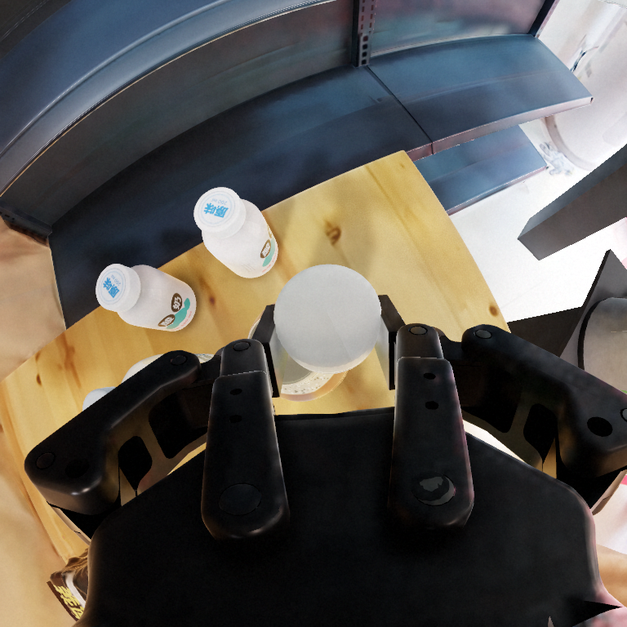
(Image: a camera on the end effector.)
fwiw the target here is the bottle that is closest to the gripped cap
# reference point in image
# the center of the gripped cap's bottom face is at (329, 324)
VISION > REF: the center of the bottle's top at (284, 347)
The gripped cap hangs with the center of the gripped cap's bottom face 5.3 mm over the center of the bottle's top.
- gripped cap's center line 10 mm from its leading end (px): (327, 317)
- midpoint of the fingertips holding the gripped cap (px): (329, 321)
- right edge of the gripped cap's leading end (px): (378, 323)
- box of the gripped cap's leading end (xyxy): [280, 279, 378, 374]
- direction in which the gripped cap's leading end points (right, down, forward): [0.10, 0.31, 0.94]
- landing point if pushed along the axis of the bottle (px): (329, 325)
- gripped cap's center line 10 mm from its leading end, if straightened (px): (329, 322)
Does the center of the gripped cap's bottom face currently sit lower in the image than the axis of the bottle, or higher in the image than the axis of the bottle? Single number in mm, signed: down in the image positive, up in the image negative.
-9
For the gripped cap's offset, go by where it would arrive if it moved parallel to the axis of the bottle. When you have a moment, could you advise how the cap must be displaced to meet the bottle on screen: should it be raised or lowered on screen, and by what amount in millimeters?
Lowered, 9 mm
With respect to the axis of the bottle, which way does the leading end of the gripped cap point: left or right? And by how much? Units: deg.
2.5 degrees right
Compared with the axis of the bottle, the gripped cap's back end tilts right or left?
left
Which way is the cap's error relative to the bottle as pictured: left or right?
Right
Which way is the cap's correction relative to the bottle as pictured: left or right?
Left
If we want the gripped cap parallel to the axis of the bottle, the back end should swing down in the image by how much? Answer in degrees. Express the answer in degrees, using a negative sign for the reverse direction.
11.4
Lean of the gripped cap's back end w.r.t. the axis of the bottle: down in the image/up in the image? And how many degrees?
11.4 degrees up
